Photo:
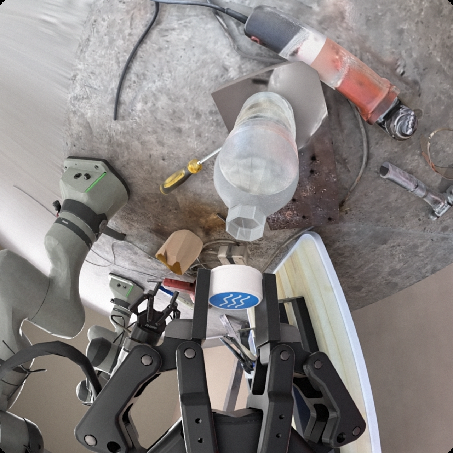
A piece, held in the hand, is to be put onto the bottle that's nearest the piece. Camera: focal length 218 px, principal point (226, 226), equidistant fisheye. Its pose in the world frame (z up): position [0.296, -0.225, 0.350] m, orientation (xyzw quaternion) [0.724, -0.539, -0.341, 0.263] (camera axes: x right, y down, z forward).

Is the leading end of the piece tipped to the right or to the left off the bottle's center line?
left
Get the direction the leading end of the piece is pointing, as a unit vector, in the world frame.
[-0.04, 0.18, -0.98]
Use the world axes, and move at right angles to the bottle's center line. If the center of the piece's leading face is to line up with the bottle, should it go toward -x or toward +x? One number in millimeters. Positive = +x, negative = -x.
3
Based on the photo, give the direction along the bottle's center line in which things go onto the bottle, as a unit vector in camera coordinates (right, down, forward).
[0.21, -0.75, 0.63]
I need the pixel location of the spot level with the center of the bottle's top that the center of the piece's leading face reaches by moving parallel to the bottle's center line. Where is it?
(244, 232)
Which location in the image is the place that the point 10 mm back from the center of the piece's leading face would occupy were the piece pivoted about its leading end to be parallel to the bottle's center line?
(230, 294)
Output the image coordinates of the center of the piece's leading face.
(234, 278)
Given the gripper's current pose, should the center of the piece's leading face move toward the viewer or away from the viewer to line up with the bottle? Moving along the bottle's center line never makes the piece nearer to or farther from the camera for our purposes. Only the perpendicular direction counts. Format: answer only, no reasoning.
toward
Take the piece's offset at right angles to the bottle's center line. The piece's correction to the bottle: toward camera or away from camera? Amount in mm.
Toward camera, 3 mm.
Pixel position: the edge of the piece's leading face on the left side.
(206, 276)
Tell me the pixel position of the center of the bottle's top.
(244, 229)
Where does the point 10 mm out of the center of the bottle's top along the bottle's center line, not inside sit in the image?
(241, 241)
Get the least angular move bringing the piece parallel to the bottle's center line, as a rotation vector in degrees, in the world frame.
[-10, -2, 0]
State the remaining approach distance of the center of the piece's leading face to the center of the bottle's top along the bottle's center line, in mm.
34 mm
